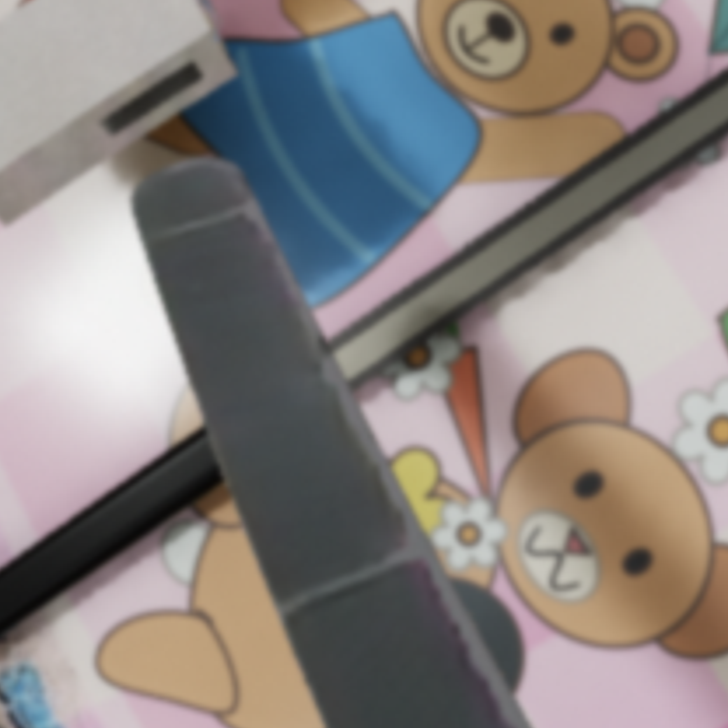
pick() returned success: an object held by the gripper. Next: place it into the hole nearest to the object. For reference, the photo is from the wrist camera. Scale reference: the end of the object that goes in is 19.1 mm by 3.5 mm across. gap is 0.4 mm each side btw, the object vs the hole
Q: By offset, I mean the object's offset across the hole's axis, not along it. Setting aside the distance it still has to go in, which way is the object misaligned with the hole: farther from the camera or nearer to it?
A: Farther

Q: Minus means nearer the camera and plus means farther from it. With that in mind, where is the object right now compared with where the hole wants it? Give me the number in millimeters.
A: +2.6 mm

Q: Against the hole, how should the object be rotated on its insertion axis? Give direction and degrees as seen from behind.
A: Anticlockwise 20°
